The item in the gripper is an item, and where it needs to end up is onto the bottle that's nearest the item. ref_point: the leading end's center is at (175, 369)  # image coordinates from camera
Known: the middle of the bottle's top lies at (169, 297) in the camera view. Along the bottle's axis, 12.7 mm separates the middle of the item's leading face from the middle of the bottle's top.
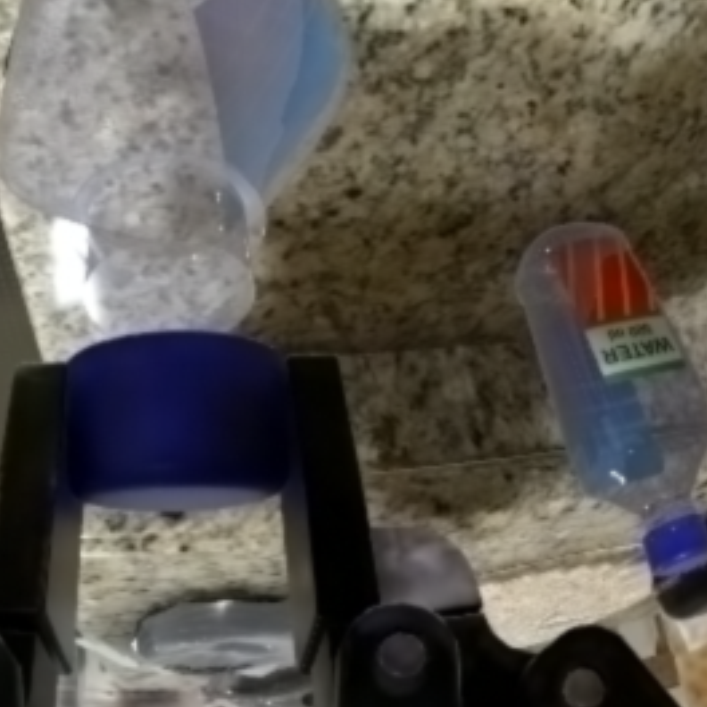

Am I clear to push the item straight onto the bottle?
No. Tilt the item's rear end 15 degrees to the near side, pivoting on its leading end. Then guide it straight on.
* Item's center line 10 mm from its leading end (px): (177, 439)
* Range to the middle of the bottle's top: 11.1 cm
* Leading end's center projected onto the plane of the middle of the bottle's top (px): (172, 297)
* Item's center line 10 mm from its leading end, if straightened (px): (177, 432)
